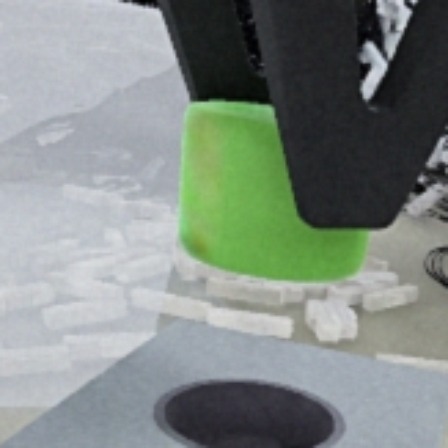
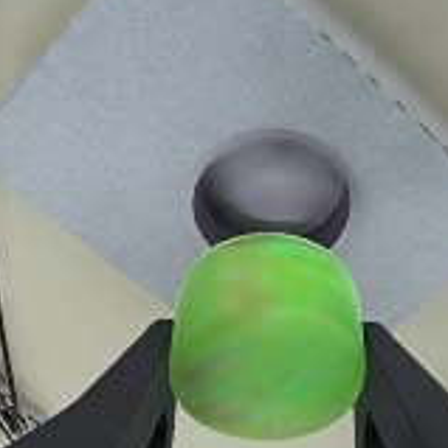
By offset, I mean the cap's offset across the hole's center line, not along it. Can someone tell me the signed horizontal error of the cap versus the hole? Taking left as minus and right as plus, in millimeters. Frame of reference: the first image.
+2.1 mm
